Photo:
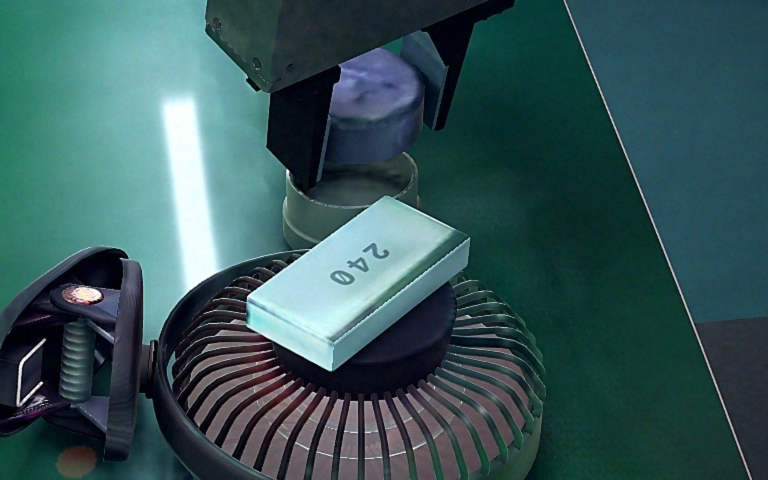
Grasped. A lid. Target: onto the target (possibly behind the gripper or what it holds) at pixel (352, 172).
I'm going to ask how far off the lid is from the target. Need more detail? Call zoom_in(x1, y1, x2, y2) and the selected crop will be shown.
zoom_in(220, 50, 490, 320)
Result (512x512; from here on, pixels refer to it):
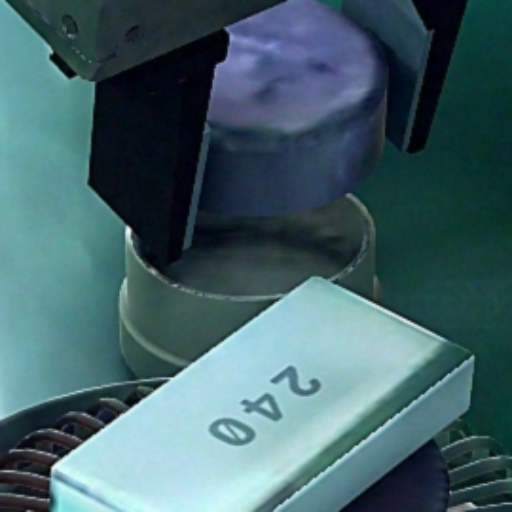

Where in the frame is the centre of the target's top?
(250, 232)

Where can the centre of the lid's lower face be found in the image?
(248, 135)

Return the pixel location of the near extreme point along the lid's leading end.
(249, 216)

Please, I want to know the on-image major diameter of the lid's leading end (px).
271

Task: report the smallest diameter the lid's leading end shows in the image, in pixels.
159

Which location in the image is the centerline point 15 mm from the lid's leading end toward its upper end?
(250, 81)

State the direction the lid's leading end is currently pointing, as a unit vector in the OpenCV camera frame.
[-0.04, 0.78, 0.62]

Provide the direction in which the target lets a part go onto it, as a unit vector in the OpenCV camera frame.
[0.00, 0.82, 0.57]

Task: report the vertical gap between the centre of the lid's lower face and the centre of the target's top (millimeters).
28.8

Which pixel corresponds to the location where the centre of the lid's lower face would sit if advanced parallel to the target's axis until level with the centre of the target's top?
(249, 240)

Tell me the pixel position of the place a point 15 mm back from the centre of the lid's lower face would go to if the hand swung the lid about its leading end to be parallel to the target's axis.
(248, 79)

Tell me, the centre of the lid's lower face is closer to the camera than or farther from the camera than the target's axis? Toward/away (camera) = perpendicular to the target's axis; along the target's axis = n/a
Closer

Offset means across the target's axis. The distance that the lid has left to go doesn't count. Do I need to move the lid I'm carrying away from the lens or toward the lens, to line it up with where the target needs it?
I need to move it away from the lens.

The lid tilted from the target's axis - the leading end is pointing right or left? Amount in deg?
2 degrees left

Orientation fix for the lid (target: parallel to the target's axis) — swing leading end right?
Yes

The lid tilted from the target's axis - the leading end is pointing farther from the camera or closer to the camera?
Farther

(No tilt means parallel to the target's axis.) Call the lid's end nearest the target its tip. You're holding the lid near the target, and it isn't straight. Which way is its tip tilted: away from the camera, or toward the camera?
away

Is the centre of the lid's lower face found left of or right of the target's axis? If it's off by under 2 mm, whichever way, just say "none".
none
